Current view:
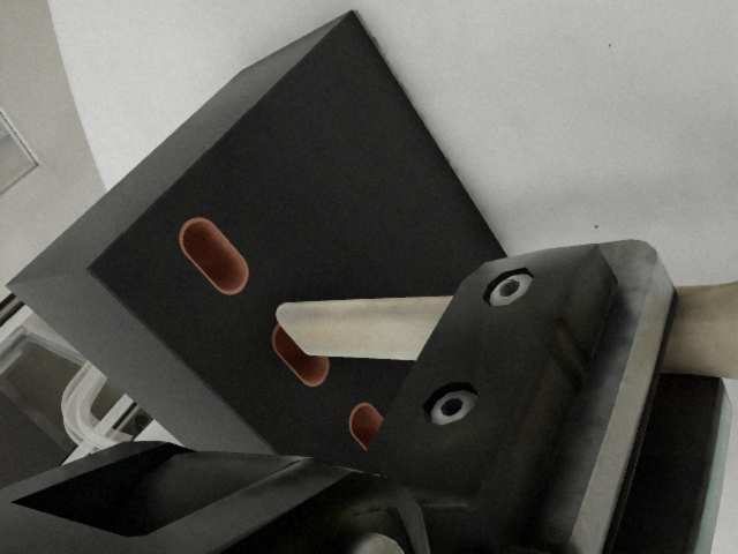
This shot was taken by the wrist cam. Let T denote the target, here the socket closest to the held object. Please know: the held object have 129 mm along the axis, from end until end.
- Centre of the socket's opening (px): (301, 352)
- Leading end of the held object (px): (296, 329)
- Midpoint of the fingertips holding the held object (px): (610, 323)
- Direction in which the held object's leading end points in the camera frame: [-0.67, 0.05, 0.74]
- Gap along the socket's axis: 5.0 mm
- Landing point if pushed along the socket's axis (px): (281, 329)
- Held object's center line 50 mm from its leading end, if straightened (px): (505, 326)
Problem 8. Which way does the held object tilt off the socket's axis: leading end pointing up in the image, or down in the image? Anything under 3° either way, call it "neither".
neither
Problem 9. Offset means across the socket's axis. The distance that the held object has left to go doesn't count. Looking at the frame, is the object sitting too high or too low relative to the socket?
Too high
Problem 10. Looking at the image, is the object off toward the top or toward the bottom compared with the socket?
It's off toward the top of the image.
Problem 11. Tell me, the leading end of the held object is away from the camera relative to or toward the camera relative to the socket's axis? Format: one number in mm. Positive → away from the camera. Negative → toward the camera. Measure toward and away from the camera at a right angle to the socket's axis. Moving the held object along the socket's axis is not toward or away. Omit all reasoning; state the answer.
-5.2
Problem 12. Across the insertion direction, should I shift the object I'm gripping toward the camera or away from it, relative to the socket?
I should shift it away from the camera.
